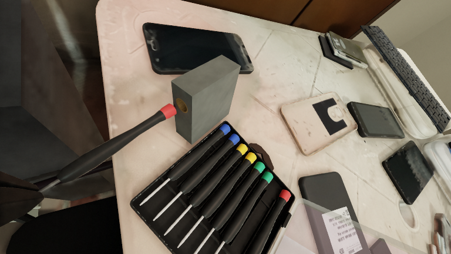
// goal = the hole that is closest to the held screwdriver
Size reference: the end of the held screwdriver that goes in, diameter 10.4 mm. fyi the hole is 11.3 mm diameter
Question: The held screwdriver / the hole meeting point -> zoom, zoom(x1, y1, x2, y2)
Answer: zoom(110, 50, 210, 150)
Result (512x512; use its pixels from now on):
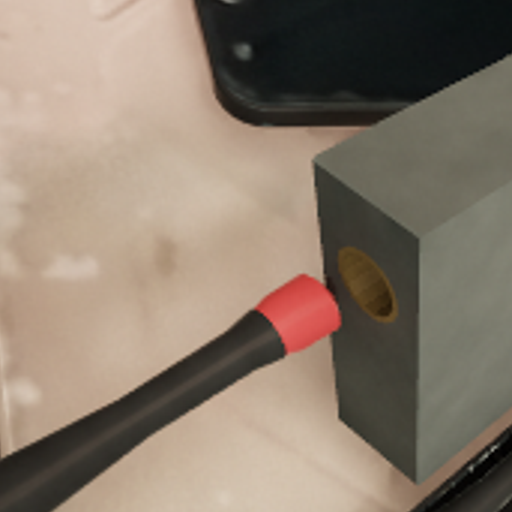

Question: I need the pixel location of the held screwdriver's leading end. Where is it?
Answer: [322, 299]

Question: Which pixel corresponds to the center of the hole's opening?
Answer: [367, 285]

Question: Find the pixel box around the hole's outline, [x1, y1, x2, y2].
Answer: [342, 253, 392, 316]

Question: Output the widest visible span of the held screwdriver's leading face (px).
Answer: 66 px

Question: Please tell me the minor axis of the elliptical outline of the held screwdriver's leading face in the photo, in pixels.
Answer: 27 px

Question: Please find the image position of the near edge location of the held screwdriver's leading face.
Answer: [334, 291]

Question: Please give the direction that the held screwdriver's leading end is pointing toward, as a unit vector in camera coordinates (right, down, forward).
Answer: [0.62, -0.55, 0.56]

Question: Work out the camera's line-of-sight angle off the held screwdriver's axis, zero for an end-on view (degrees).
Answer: 66°

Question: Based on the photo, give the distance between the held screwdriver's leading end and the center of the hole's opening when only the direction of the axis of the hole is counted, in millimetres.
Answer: 3.5 mm

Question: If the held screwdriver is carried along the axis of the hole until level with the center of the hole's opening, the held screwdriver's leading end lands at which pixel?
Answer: [339, 288]

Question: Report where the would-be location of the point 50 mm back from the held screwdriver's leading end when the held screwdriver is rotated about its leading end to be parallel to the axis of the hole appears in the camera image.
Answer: [23, 486]

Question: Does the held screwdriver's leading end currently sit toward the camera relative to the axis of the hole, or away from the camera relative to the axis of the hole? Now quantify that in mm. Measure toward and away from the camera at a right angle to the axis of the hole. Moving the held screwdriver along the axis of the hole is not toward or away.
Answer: Away, 9.1 mm

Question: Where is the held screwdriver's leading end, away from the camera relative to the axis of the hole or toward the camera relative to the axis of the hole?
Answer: Away

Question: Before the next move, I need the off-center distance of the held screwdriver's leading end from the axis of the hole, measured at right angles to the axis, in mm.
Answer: 9.3 mm
